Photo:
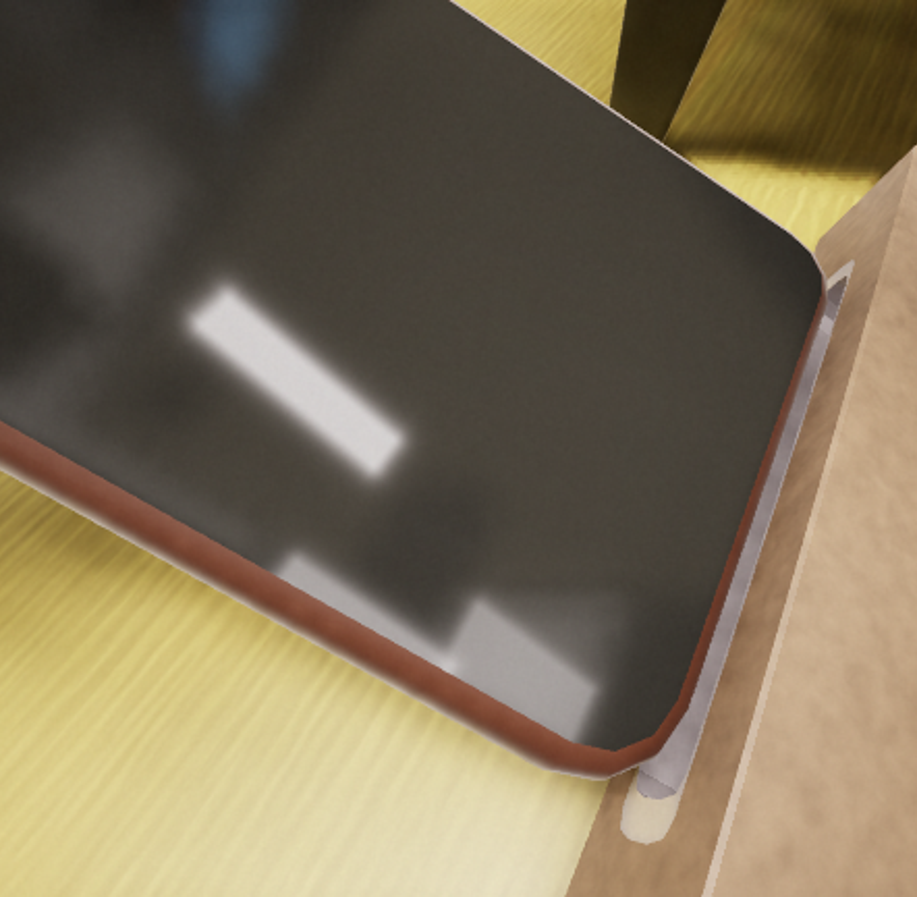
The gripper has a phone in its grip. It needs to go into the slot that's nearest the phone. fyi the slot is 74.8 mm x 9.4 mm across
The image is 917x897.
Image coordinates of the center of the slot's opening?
(762, 479)
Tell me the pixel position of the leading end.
(759, 477)
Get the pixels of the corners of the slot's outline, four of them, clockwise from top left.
(807, 306), (850, 270), (676, 801), (628, 795)
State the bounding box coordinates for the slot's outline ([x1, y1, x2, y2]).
[628, 270, 850, 801]
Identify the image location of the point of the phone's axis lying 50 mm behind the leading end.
(369, 230)
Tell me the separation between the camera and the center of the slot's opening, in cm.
8.2 cm
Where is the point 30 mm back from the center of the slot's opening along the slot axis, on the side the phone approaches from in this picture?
(554, 338)
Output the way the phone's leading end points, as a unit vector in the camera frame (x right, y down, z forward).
[0.84, 0.52, 0.10]
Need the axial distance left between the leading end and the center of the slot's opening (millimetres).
2.3 mm
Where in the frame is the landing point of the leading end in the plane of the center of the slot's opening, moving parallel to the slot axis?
(775, 488)
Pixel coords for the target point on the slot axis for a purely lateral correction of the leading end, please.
(747, 469)
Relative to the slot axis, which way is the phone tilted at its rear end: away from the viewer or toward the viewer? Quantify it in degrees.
away, 3°
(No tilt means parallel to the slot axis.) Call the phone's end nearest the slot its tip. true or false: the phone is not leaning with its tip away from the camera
true
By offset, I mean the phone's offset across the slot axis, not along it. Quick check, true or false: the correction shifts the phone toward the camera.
False
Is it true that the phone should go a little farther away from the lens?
Yes
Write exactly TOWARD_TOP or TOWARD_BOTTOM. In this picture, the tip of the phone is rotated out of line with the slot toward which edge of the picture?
TOWARD_TOP
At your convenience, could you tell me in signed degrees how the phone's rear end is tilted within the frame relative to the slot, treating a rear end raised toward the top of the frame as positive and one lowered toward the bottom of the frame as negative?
-2°
